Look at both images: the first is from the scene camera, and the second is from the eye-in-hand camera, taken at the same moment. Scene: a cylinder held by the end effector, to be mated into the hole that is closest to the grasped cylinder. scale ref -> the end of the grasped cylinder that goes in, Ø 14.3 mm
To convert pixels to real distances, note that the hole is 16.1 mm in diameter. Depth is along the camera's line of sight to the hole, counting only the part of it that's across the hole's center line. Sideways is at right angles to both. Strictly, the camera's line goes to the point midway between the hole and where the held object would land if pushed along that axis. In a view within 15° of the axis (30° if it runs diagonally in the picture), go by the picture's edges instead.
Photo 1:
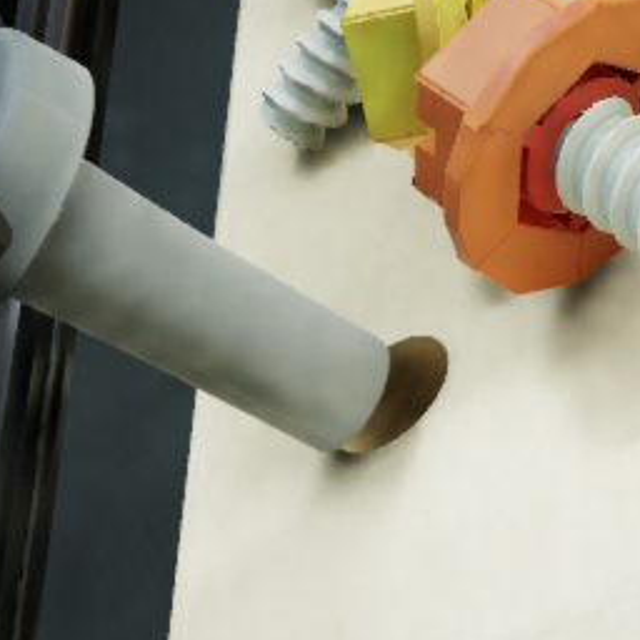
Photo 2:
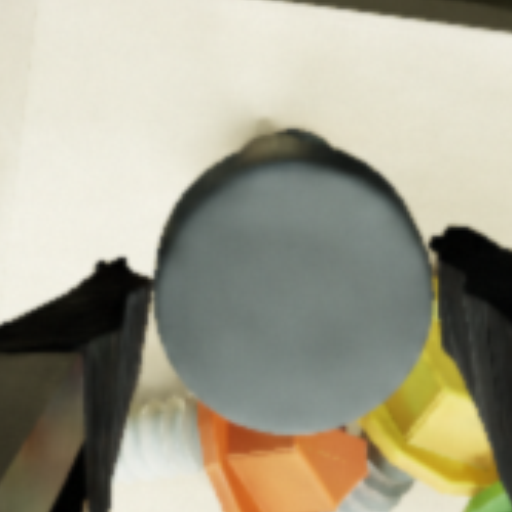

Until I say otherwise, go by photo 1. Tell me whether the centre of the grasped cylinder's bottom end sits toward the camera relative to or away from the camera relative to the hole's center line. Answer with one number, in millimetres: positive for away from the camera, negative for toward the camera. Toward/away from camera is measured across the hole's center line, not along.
-2.1
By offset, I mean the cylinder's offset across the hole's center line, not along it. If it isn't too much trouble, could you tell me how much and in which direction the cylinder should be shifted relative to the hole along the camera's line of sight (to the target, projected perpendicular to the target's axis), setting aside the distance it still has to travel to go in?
2.1 mm away from the camera
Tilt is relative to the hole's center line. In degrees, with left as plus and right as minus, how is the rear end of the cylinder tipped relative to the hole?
+15°
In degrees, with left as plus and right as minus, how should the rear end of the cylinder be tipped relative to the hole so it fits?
-15°
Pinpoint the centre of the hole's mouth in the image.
x=388, y=393
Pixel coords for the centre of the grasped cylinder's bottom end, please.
x=351, y=395
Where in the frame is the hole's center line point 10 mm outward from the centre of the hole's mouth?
x=334, y=338
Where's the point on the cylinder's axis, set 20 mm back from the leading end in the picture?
x=204, y=314
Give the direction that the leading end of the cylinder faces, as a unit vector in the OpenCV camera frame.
[0.82, 0.43, 0.38]
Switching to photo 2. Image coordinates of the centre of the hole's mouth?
x=291, y=173
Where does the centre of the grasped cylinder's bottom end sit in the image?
x=274, y=176
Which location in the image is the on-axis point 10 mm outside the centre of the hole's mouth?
x=296, y=206
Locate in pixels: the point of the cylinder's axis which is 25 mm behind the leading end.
x=282, y=223
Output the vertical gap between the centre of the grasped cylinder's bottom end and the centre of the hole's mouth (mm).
4.5
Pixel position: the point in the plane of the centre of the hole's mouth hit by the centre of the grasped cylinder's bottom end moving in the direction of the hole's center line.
x=273, y=162
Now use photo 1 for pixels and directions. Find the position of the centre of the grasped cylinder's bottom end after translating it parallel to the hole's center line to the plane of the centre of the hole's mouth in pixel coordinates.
x=376, y=420
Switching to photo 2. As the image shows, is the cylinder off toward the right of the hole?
No
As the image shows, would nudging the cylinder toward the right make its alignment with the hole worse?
No
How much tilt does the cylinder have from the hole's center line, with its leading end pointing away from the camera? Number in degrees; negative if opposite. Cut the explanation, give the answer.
15
